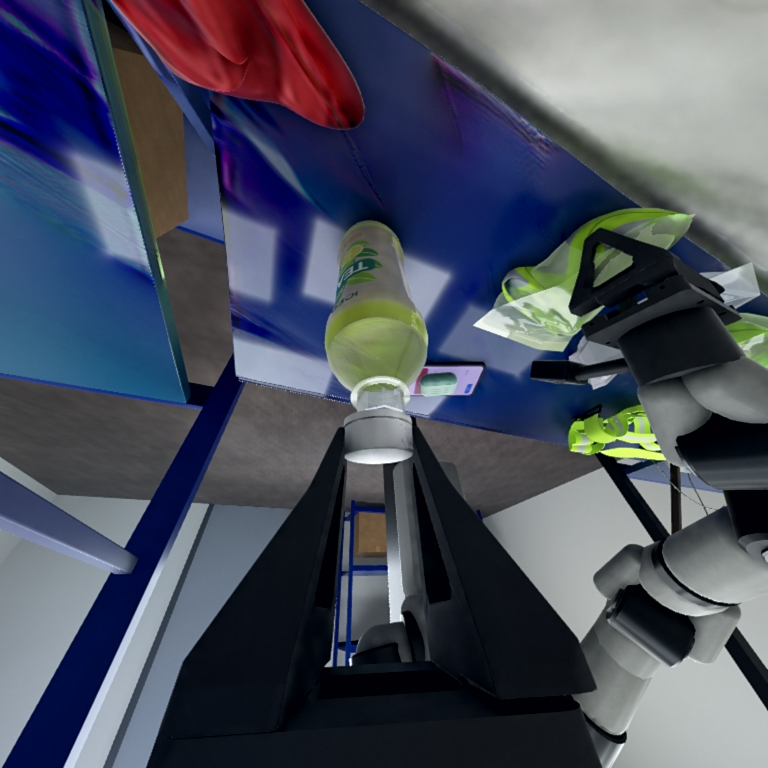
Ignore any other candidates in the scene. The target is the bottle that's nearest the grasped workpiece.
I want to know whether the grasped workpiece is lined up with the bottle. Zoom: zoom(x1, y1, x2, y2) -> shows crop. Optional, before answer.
zoom(310, 360, 430, 480)
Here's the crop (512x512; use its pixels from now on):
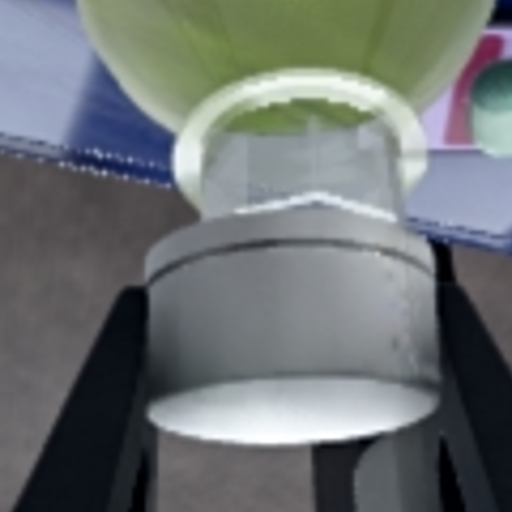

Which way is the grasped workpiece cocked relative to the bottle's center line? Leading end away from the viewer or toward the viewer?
toward

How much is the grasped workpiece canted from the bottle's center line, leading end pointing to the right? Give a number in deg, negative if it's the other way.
1

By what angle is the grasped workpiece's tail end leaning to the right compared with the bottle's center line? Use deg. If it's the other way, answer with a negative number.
-1

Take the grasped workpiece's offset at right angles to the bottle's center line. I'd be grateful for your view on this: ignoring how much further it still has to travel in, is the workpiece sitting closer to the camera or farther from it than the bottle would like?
closer

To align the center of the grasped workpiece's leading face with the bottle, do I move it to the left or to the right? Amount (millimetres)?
2 mm right

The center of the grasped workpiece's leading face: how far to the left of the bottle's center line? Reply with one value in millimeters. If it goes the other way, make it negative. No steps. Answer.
2

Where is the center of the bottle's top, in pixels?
(306, 256)

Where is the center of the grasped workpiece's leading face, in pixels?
(289, 264)

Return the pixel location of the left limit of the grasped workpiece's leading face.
(146, 270)

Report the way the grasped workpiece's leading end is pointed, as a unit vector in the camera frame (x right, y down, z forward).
[-0.04, -0.88, 0.48]

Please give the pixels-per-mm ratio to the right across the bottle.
8.6

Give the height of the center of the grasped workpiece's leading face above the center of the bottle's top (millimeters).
6

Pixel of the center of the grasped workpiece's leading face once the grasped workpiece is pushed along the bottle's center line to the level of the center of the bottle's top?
(287, 222)

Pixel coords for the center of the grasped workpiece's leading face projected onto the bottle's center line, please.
(308, 298)

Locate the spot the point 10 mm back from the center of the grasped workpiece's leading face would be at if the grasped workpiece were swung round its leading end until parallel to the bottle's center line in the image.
(292, 347)
